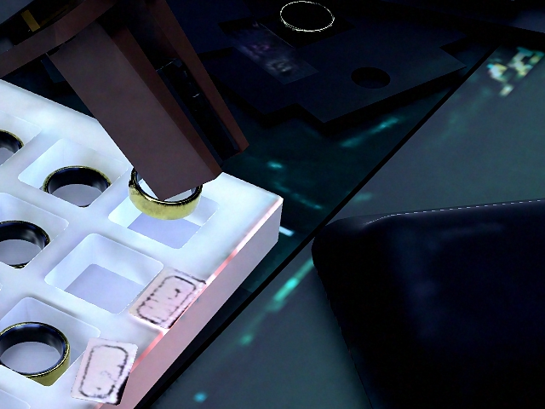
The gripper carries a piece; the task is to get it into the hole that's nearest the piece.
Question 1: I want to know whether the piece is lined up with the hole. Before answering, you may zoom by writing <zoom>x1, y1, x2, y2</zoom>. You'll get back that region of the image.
<zoom>30, 140, 250, 360</zoom>
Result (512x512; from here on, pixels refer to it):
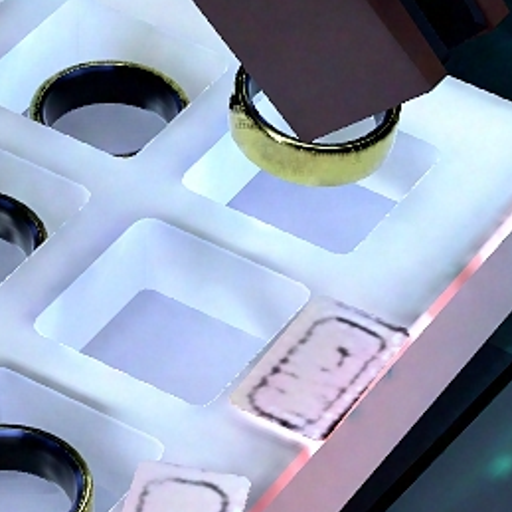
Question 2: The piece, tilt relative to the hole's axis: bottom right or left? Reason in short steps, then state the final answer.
Bottom at [310, 129]
10 mm back along its center line: [321, 77]
If it were straight, that would be at [314, 73]
The difference has a component of 8.0 px right
At about 7.3 px/mm, that's 8.0 / 7.3 = 1.1 mm
Its top leans asin(1.1 / 10) = 6° that way, so its bottom points left
=> Left
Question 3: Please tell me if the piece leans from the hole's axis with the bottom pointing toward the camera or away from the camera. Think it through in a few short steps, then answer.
If it were straight, the piece would be seen about 50° from end-on
It's seen about 47° from end-on
Its top leans 50 - 47 = 3° toward the camera, so its bottom points away from the camera
=> Away
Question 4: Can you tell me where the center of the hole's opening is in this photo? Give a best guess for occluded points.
[313, 167]
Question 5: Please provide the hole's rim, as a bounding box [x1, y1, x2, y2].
[178, 81, 445, 257]
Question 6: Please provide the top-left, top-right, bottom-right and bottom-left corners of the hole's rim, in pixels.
[178, 183], [282, 81], [445, 151], [346, 257]
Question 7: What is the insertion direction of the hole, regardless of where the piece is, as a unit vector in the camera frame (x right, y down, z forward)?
[-0.09, 0.77, 0.64]
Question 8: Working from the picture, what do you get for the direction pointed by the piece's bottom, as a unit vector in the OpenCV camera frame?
[-0.20, 0.71, 0.68]
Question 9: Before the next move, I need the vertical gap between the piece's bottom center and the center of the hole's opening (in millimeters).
7.1 mm
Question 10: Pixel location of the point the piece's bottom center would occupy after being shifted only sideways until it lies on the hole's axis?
[315, 127]
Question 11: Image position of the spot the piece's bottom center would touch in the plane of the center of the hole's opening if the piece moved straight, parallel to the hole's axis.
[308, 168]
